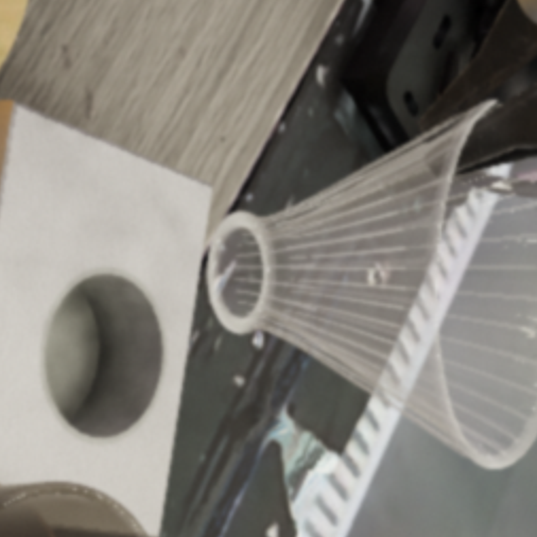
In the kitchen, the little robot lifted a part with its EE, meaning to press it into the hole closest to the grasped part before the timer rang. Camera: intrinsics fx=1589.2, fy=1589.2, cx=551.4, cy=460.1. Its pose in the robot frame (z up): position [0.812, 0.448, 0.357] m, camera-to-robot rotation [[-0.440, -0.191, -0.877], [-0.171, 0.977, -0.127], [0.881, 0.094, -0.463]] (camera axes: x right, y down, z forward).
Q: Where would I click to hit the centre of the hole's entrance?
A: (106,356)
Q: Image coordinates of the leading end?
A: (238,272)
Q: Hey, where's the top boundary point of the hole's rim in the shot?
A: (110,273)
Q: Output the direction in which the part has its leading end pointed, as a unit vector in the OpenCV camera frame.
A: [-0.94, -0.07, 0.33]
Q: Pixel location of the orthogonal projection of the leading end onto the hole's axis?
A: (192,363)
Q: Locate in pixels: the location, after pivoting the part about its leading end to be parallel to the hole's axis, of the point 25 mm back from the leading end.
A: (311,276)
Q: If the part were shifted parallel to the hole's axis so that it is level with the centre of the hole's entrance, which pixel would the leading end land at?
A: (153,268)
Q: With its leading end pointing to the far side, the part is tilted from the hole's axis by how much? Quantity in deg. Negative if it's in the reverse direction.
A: -8
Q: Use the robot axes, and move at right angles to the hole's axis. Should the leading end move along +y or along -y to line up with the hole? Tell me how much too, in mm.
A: 29 mm +y
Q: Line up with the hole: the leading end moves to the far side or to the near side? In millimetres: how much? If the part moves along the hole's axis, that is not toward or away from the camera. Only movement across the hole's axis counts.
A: 17 mm to the near side
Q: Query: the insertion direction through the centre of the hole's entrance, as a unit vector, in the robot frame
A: [0.00, 0.00, -1.00]
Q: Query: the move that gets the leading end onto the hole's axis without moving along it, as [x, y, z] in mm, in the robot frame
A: [11.0, 28.7, 0.0]
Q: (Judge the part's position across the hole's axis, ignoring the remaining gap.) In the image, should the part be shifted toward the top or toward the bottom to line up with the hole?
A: Toward the bottom
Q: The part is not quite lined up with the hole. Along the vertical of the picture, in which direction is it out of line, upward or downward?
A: Upward
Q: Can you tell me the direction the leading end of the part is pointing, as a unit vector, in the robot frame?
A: [0.14, 0.05, -0.99]
